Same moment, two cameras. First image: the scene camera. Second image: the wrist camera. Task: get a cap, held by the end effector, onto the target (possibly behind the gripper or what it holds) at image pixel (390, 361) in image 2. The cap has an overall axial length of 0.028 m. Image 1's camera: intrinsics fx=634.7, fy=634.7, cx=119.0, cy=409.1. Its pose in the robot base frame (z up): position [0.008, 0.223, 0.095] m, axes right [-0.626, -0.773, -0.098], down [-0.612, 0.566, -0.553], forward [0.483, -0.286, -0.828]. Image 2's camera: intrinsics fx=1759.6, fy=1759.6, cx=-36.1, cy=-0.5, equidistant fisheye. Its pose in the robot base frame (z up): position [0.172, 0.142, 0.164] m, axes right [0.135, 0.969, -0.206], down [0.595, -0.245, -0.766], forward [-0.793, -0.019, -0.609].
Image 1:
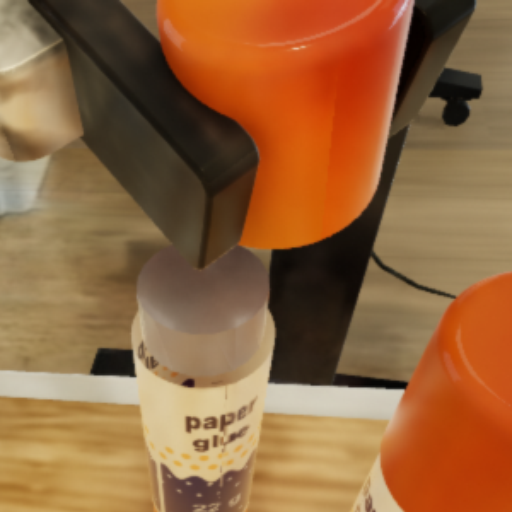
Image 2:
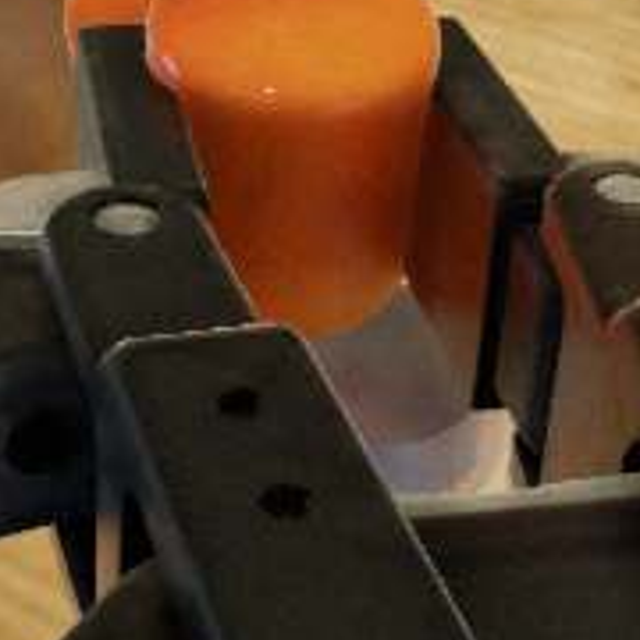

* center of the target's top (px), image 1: (202, 283)
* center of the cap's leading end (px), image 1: (278, 174)
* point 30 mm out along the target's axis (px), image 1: (204, 106)
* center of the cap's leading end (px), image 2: (272, 245)
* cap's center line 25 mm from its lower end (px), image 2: (295, 36)
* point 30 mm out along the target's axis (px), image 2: (378, 156)
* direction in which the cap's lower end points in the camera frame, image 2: [0.02, 0.82, 0.57]
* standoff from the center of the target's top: 17 mm
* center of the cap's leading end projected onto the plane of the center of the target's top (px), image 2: (285, 356)
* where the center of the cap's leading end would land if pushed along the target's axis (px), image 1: (267, 265)
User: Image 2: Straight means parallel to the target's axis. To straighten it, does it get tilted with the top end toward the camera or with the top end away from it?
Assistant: Top toward
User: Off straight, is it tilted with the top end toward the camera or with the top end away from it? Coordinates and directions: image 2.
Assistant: Top away
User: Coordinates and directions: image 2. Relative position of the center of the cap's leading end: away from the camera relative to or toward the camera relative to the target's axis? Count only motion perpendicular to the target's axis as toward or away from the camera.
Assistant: away
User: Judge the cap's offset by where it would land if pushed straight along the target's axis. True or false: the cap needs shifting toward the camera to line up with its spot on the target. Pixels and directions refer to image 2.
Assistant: True
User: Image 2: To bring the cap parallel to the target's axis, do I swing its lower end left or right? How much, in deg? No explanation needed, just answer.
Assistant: right, 10.2°
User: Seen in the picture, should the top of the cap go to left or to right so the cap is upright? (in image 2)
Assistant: left
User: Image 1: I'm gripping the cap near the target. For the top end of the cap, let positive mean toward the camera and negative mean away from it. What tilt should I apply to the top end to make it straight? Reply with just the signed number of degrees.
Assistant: -9.9
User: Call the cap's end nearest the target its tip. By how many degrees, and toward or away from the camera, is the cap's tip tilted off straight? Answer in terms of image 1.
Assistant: 9.9 degrees, away from the camera.
